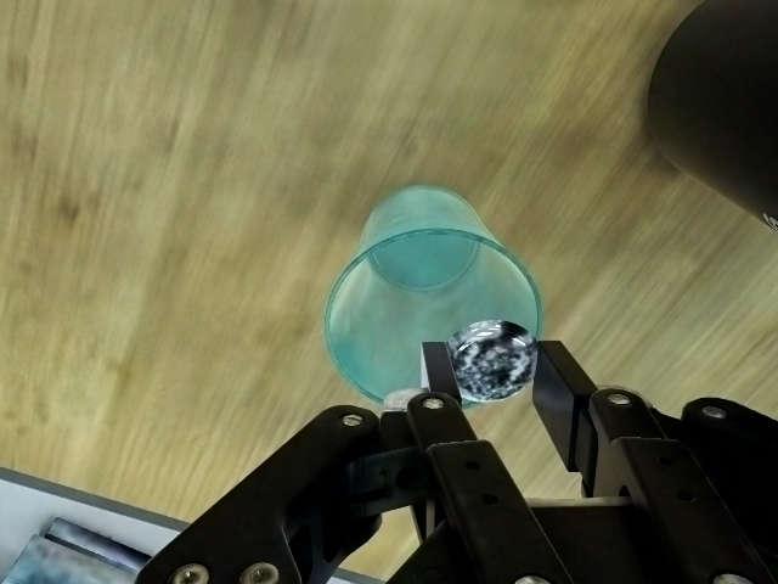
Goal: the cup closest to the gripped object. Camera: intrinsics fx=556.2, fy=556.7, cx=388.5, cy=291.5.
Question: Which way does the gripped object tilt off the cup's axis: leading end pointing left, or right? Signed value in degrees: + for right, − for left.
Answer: 0
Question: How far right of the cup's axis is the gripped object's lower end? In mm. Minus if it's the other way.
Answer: 16.2
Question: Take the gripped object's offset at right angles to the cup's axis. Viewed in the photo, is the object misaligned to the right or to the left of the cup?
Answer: Right
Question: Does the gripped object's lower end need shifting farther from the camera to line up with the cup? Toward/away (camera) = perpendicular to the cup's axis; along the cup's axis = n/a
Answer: yes
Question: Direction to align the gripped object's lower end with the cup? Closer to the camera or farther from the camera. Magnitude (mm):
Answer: 4.6 mm farther
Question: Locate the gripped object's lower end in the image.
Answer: (489, 362)
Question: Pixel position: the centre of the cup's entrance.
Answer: (433, 330)
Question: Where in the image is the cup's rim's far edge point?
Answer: (450, 409)
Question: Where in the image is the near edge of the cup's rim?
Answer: (413, 236)
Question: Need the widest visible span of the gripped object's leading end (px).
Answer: 103
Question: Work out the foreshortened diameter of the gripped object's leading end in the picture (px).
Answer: 80
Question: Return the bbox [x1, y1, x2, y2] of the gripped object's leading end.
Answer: [438, 320, 540, 401]
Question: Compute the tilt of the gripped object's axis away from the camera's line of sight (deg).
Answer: 39
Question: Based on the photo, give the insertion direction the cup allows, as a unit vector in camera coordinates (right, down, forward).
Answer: [0.00, -0.48, 0.88]
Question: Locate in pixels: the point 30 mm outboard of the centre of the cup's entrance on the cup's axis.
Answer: (439, 383)
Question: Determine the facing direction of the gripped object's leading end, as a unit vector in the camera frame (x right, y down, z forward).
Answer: [-0.01, -0.51, 0.86]
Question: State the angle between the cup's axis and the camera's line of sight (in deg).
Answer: 33
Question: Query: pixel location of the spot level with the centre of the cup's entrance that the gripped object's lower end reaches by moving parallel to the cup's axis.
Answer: (476, 311)
